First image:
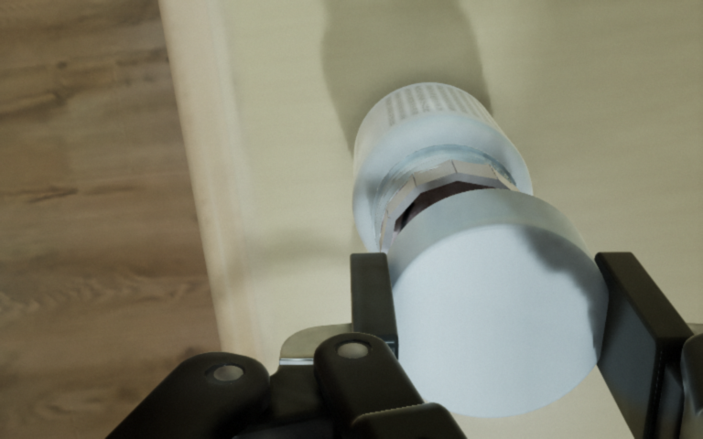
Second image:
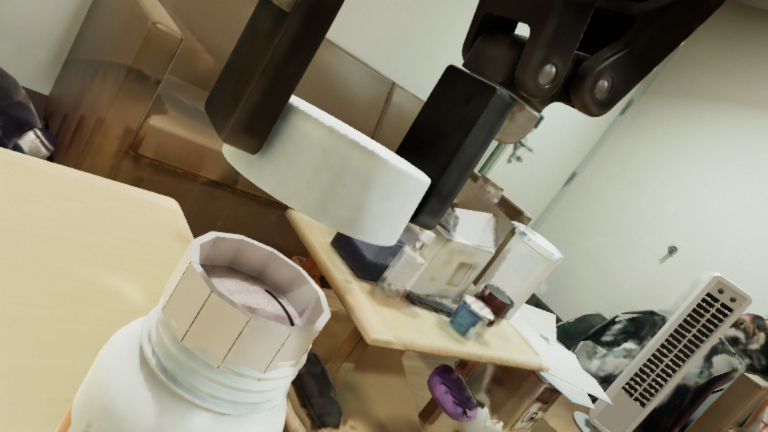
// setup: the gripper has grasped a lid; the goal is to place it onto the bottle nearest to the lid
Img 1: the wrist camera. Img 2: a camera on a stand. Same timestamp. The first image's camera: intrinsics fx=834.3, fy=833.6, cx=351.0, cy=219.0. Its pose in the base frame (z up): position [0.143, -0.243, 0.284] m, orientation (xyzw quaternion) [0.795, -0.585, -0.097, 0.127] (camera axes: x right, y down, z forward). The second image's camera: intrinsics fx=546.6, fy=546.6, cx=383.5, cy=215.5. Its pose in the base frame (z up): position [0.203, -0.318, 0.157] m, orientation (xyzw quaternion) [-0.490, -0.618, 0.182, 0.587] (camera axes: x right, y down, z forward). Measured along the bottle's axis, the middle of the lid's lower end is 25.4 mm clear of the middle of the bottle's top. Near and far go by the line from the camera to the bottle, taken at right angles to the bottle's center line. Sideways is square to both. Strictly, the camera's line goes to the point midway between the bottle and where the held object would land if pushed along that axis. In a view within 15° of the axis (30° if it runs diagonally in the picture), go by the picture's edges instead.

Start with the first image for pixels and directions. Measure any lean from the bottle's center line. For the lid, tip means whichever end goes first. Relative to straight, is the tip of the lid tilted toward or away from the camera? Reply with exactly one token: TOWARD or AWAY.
TOWARD
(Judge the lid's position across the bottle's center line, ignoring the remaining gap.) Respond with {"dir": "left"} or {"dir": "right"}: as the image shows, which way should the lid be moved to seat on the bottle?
{"dir": "left"}
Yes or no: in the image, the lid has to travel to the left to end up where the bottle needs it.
Yes
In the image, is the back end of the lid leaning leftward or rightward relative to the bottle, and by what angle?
Leftward, 2°
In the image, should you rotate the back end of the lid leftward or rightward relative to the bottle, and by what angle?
Rightward, 2°
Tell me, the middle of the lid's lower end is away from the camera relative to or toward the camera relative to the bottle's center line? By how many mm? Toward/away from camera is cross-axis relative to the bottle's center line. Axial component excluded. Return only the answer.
1 mm toward
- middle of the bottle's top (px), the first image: [460, 249]
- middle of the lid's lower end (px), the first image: [485, 284]
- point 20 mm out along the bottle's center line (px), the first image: [471, 281]
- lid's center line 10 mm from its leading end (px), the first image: [492, 309]
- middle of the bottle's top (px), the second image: [263, 279]
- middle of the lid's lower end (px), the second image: [312, 194]
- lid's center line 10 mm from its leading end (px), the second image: [333, 156]
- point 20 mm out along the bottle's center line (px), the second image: [305, 213]
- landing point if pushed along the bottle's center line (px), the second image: [257, 280]
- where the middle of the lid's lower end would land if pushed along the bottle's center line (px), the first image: [469, 243]
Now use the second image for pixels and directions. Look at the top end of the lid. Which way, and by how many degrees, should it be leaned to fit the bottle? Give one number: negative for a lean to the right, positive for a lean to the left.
-3°
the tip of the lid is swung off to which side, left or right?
right
